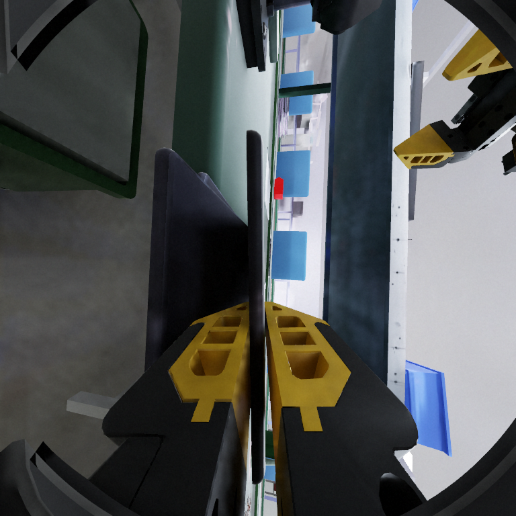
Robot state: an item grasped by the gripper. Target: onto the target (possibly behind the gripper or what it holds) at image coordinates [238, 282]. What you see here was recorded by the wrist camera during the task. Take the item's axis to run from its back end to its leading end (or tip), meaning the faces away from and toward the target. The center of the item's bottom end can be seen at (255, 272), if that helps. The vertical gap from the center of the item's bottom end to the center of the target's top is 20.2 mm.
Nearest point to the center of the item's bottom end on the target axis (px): (255, 283)

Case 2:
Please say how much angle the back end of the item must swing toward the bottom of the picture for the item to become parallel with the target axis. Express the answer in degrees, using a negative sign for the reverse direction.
4

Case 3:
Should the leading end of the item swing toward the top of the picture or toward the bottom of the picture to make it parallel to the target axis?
Up
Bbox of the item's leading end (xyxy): [245, 119, 257, 494]

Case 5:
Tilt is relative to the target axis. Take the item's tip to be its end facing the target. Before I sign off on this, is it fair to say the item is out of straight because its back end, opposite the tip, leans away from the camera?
Yes

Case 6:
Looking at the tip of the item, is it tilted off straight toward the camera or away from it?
Toward

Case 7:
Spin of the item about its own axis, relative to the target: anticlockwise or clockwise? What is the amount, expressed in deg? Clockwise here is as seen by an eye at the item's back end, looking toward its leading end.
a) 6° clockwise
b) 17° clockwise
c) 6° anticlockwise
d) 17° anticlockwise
c
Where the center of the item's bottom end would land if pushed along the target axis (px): (239, 271)

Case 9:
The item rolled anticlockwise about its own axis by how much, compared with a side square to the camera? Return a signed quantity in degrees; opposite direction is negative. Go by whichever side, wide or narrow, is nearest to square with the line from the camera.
11
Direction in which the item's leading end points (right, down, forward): [-1.00, 0.01, 0.01]
